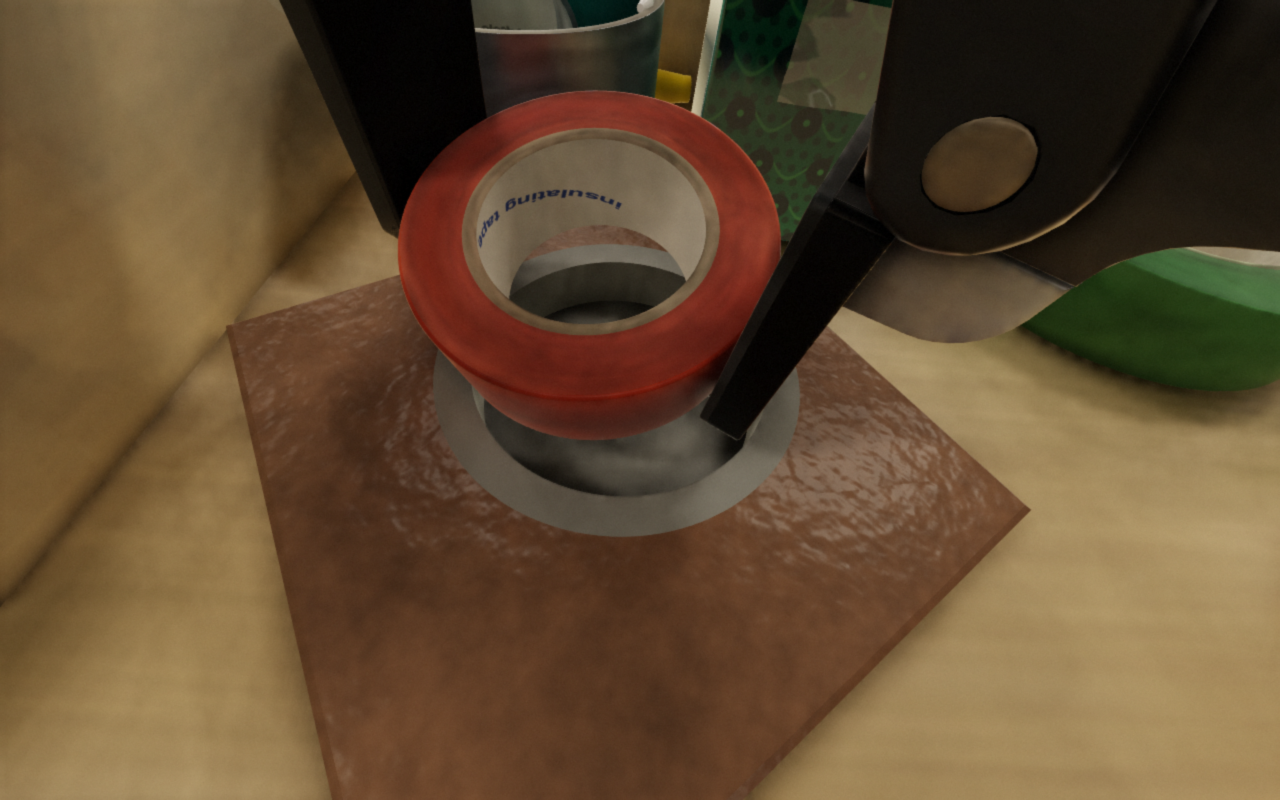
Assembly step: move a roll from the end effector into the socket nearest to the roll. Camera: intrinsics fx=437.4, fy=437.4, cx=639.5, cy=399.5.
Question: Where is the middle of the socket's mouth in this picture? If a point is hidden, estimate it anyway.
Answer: [623, 358]
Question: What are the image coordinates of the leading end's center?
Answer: [599, 298]
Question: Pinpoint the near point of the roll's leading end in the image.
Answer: [591, 442]
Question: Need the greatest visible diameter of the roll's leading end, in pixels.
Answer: 298
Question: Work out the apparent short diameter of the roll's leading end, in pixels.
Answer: 255
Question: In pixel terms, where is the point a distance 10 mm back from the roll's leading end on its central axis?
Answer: [595, 263]
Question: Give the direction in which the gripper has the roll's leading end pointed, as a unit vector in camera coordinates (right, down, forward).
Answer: [-0.02, 0.34, 0.94]
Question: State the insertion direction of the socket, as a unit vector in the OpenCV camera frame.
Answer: [-0.09, 0.55, 0.83]
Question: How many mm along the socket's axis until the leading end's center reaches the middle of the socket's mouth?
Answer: 8.0 mm
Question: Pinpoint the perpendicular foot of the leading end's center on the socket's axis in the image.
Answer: [626, 329]
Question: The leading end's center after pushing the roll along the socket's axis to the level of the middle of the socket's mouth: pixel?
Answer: [598, 328]
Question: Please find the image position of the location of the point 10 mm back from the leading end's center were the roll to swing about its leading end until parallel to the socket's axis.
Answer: [600, 252]
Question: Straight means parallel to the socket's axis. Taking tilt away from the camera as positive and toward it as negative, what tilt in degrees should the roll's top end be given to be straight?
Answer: +14°
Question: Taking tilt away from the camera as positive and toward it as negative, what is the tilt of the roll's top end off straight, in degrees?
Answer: -14°
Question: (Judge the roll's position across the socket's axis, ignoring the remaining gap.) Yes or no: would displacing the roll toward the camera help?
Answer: Yes
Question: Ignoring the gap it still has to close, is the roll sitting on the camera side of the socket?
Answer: No
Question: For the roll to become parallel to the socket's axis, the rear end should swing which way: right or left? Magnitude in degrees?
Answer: 4° right
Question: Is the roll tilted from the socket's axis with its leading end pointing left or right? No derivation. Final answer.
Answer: Right
